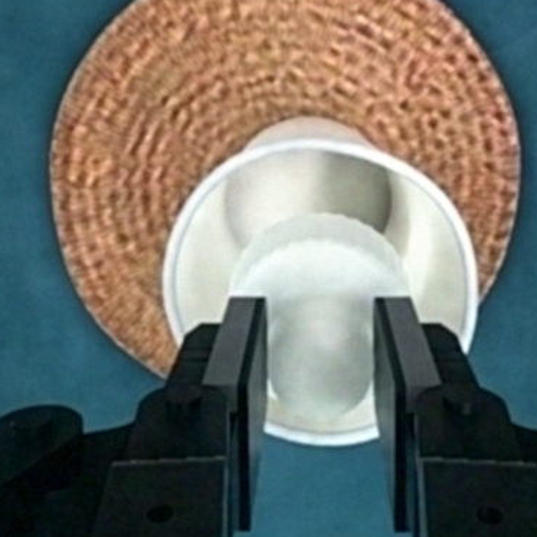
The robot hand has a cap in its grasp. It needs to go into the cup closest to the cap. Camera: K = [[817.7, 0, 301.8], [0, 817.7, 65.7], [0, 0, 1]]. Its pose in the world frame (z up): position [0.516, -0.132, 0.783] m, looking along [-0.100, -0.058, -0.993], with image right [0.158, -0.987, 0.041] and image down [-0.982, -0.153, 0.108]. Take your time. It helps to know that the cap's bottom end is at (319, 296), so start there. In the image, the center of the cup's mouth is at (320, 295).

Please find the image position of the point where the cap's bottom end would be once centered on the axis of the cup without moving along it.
(323, 316)
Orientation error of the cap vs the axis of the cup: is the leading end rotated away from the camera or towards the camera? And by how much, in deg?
6 degrees towards
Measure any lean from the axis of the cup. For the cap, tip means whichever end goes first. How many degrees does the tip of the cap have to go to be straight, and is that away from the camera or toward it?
6°, away from the camera
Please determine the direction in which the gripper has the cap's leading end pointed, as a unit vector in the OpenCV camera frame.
[0.01, -0.23, 0.97]
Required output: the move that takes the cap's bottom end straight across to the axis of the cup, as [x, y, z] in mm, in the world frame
[-4.3, -1.5, 0.0]
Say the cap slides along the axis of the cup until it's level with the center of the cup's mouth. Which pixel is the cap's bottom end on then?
(316, 276)
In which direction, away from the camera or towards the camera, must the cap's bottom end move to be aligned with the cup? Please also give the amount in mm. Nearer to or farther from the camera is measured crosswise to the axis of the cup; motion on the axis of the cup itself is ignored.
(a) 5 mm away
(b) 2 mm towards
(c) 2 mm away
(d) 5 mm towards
a
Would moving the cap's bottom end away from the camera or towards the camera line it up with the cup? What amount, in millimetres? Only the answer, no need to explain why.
5 mm away
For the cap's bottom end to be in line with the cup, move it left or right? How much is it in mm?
0 mm
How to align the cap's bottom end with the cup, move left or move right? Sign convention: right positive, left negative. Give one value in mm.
0
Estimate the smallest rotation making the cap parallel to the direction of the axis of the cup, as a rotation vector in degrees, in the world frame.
[2, 7, 0]
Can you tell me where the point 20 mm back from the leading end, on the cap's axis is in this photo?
(320, 348)
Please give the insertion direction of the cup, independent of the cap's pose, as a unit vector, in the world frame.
[0.00, 0.00, -1.00]
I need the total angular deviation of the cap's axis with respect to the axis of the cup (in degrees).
8
